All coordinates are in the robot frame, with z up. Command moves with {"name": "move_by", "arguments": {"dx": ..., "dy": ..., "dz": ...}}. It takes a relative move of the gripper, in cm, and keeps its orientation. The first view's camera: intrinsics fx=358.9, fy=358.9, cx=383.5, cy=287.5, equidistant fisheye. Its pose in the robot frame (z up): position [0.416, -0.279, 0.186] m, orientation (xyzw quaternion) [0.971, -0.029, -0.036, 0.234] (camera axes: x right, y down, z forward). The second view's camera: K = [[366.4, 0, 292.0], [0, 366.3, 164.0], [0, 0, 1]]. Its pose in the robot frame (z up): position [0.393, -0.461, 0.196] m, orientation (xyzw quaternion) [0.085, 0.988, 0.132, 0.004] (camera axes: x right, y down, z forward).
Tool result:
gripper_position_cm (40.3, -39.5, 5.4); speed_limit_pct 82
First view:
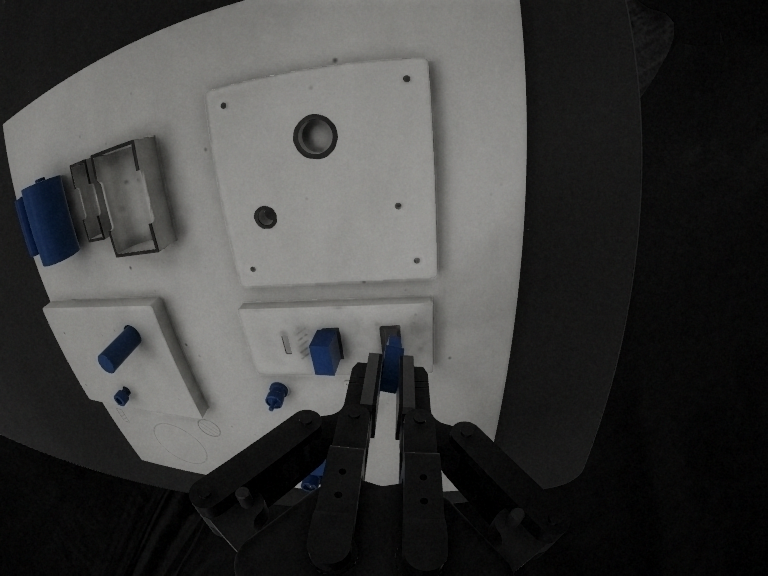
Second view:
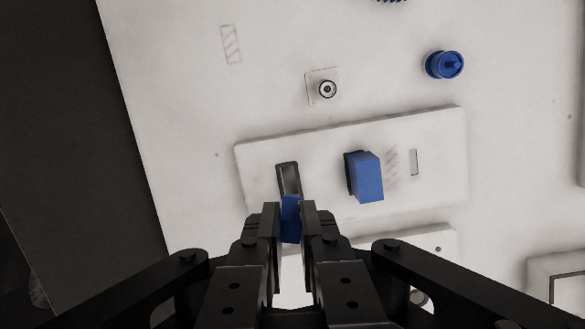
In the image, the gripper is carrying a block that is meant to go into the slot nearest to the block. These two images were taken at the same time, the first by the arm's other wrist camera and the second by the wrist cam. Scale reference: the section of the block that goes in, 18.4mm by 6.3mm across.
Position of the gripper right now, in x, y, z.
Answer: (40.3, -39.5, 5.4)
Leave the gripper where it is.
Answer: {"name": "move_by", "arguments": {"dx": 0.0, "dy": 0.0, "dz": 0.0}}
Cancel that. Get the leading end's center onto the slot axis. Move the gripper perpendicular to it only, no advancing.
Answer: {"name": "move_by", "arguments": {"dx": -0.2, "dy": -0.8, "dz": 0.0}}
